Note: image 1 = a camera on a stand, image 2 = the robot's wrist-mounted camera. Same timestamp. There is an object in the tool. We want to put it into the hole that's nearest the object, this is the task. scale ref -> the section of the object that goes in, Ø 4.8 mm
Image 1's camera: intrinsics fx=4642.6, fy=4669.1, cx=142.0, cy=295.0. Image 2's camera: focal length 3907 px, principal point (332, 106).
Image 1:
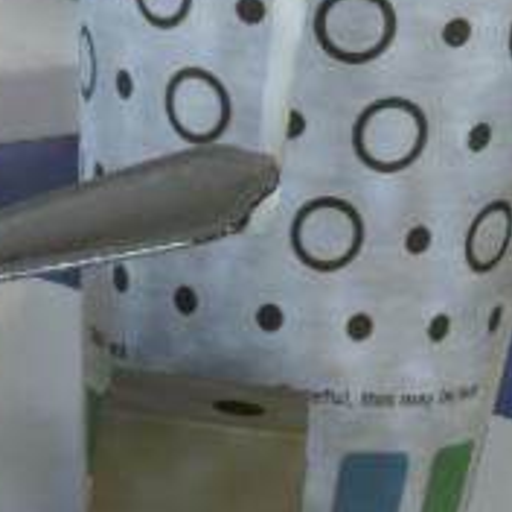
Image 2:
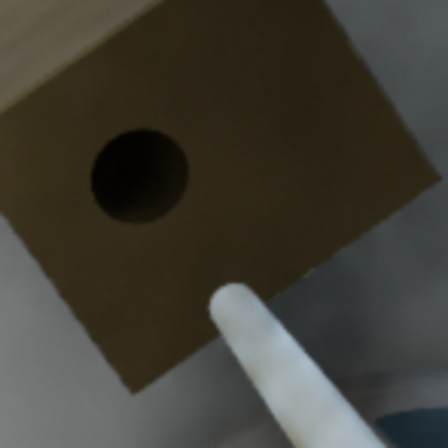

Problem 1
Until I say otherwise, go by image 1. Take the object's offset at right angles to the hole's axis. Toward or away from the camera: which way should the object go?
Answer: Toward the camera

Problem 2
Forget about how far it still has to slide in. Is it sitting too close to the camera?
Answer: No
